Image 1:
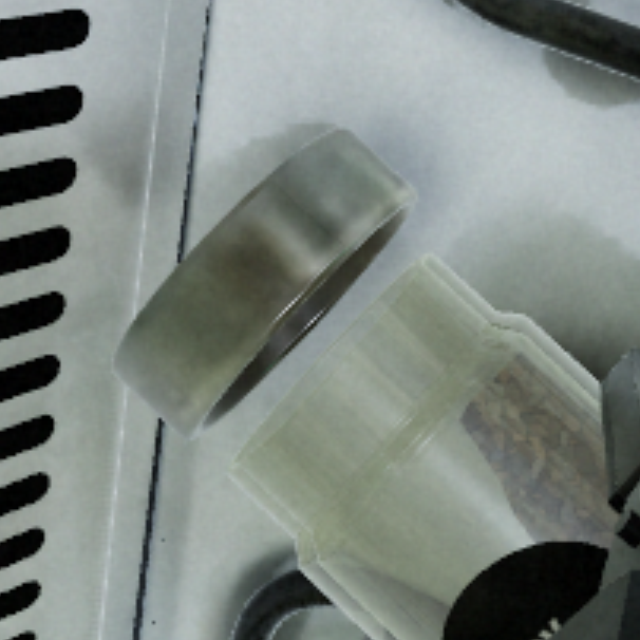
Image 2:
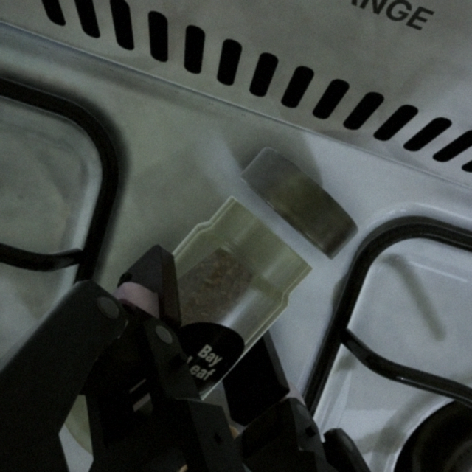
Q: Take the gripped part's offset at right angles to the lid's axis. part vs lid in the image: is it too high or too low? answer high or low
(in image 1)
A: low
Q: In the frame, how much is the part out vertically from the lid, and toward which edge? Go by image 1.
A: 2 mm, toward the bottom edge
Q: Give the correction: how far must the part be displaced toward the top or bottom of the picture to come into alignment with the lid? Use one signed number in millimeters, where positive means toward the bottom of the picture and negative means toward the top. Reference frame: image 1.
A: -2 mm
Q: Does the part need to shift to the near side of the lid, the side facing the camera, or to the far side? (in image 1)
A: far
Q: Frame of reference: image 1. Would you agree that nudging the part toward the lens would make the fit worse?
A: Yes
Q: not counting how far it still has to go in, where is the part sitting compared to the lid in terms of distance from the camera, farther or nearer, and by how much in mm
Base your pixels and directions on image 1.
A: nearer, 2 mm
